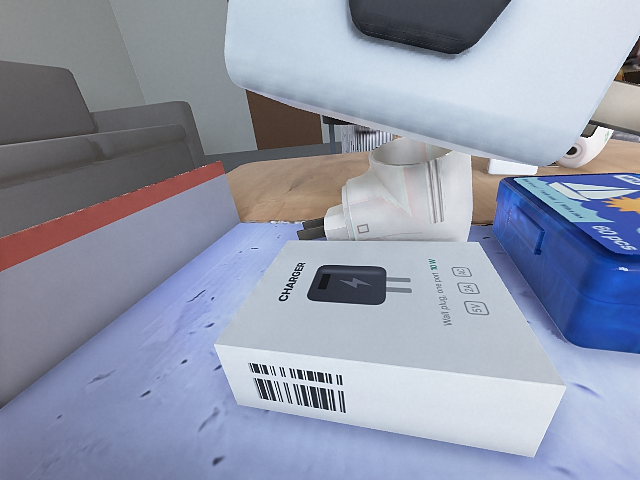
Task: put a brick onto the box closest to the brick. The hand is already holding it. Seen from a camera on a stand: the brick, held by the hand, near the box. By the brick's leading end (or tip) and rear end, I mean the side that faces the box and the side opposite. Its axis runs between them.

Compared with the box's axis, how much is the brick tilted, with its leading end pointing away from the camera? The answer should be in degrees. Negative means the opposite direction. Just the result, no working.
-7
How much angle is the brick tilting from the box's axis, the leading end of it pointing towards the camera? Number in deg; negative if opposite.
7
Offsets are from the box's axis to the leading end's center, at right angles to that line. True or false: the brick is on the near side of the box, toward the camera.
True
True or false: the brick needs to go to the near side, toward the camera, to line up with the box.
False
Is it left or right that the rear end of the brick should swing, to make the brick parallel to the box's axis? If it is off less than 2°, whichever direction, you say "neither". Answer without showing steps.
left
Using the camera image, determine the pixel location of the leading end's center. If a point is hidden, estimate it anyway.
(379, 128)
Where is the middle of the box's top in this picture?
(370, 283)
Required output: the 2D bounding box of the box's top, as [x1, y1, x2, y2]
[211, 239, 571, 389]
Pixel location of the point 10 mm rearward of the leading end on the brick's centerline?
(397, 72)
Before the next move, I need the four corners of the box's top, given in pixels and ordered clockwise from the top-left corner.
(287, 239), (479, 241), (571, 389), (211, 345)
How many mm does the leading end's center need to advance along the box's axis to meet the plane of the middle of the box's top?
43.7 mm
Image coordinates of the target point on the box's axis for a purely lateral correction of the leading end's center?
(365, 126)
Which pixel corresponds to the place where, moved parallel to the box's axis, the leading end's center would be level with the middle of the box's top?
(381, 298)
